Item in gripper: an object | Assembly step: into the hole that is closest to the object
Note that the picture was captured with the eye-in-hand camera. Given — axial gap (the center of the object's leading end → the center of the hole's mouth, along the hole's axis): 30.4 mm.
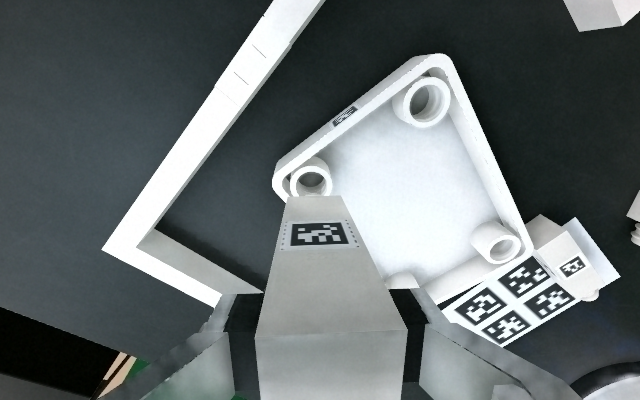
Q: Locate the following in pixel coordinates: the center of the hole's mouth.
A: (311, 186)

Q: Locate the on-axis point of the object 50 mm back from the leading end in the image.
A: (316, 238)

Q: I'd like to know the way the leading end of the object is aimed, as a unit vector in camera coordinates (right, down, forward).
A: [-0.06, -0.28, 0.96]

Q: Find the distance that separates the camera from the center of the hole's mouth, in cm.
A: 20.2 cm

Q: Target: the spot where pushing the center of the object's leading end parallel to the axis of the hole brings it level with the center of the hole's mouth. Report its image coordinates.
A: (311, 188)

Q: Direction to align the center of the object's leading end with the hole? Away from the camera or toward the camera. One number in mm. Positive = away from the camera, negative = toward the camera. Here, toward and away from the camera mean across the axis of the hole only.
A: -1.8

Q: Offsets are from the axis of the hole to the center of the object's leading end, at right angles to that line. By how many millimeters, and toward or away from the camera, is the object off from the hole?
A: 1.8 mm away from the camera.

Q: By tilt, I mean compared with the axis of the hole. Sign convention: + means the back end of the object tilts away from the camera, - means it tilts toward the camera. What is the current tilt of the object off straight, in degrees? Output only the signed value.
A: -10

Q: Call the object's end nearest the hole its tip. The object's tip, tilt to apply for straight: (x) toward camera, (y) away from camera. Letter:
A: x

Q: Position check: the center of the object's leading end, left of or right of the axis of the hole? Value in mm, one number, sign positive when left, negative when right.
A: -0.2

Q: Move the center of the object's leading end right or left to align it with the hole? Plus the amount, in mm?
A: left, 0.2 mm
